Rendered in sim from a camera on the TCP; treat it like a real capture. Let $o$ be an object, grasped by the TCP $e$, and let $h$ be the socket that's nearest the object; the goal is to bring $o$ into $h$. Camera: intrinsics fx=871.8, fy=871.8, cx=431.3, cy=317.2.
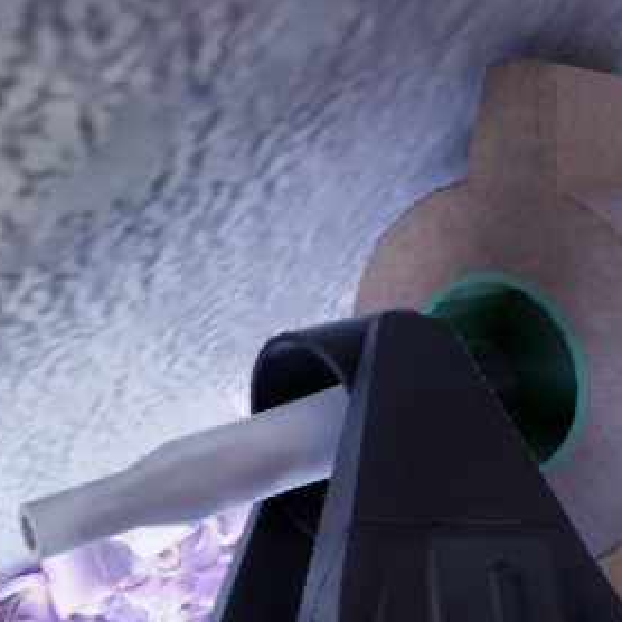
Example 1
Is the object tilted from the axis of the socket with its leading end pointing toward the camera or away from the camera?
Toward
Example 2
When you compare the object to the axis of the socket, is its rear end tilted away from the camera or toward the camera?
Away
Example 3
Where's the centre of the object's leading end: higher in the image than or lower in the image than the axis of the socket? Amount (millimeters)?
0.0 mm
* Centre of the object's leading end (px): (485, 380)
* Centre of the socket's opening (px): (491, 379)
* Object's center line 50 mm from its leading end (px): (209, 472)
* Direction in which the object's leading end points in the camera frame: [0.74, -0.19, 0.64]
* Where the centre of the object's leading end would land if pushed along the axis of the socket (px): (491, 378)
